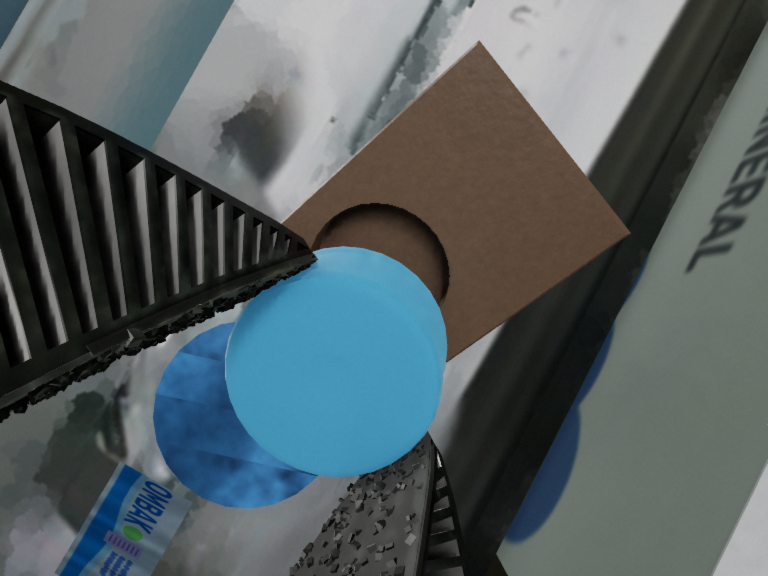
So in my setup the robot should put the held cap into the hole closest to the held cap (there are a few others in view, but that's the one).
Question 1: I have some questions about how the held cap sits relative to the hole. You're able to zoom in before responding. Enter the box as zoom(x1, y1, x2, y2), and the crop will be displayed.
zoom(230, 140, 600, 510)
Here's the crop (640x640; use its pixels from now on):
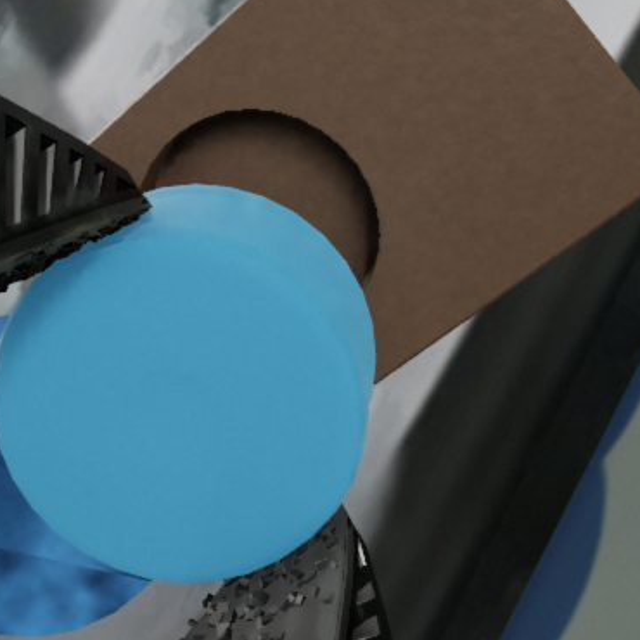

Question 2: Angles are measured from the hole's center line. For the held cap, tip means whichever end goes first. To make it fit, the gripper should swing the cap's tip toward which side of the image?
Right

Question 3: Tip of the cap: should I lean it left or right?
Right.

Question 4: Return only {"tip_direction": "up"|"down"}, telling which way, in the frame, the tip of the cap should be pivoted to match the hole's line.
{"tip_direction": "up"}

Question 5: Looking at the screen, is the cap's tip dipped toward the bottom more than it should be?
Yes

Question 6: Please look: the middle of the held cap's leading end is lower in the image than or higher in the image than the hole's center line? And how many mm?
higher, 3.3 mm

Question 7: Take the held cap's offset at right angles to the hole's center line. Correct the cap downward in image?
Yes
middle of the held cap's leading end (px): [203, 351]
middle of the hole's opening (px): [254, 232]
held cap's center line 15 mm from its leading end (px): [174, 415]
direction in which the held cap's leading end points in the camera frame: [0.11, -0.26, 0.96]
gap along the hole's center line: 51.0 mm
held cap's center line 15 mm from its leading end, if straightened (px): [161, 422]
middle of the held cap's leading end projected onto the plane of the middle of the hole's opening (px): [287, 213]
